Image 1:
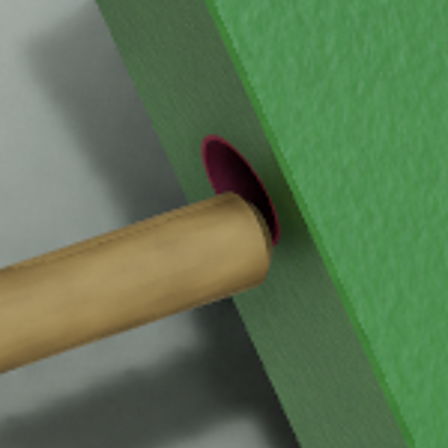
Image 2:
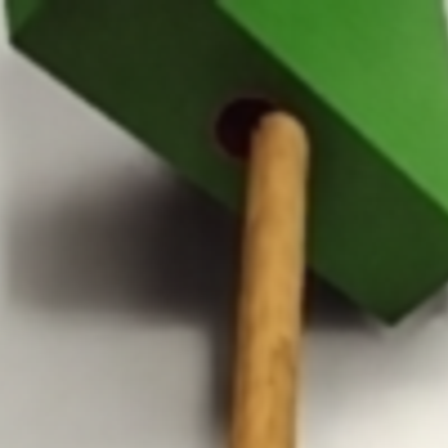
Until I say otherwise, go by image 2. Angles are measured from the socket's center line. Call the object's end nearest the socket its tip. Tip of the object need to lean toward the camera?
Yes
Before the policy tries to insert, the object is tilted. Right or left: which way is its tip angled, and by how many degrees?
Right, 8 degrees
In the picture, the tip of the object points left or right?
right
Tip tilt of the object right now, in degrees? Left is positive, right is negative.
-8°
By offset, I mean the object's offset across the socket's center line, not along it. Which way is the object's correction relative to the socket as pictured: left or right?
Left
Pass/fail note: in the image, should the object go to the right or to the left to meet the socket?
To the left
